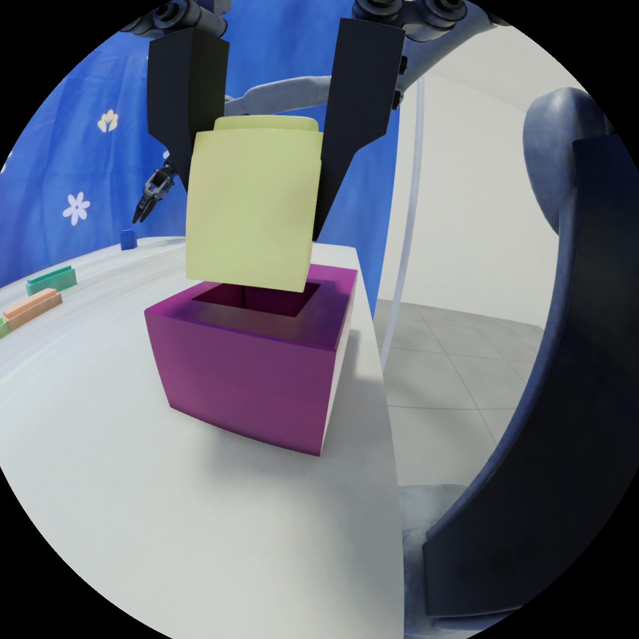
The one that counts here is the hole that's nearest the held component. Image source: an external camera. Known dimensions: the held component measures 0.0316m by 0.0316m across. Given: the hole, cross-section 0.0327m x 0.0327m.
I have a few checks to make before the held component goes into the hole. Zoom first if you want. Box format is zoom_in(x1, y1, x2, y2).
zoom_in(100, 60, 390, 350)
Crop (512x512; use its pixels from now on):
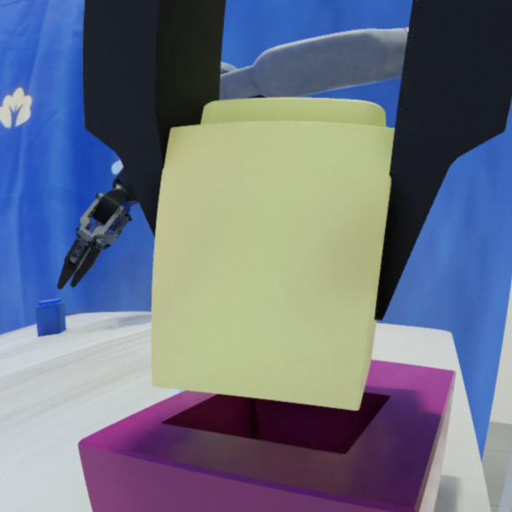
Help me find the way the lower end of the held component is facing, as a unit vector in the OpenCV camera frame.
[-0.14, 0.90, 0.42]
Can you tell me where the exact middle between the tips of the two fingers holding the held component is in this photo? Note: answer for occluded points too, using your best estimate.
(286, 302)
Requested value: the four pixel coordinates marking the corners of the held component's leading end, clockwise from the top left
(151, 387), (225, 346), (370, 362), (358, 411)
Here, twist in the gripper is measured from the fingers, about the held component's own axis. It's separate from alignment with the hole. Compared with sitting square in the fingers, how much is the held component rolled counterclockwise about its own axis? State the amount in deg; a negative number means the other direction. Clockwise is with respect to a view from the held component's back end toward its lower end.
0
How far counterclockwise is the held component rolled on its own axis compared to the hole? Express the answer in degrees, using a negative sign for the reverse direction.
11
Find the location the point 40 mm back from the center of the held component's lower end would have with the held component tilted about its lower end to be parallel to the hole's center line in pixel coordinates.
(291, 142)
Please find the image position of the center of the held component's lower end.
(276, 371)
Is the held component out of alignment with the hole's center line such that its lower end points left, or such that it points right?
left
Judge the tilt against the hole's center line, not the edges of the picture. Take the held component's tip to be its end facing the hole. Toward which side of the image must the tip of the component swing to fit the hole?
Right
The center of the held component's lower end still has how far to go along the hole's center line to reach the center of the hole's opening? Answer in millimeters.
7.0 mm
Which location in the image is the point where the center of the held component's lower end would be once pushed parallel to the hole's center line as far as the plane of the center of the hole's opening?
(275, 409)
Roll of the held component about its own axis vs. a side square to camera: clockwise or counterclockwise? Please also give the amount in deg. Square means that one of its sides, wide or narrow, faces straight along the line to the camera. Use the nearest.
clockwise, 14°
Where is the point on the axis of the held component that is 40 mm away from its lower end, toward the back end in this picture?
(302, 141)
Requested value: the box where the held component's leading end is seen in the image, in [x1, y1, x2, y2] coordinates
[151, 346, 370, 411]
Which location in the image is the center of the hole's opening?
(286, 406)
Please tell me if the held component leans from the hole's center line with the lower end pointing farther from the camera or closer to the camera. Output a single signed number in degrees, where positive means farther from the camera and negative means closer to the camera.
2
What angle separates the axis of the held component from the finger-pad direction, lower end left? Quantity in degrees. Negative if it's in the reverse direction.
0
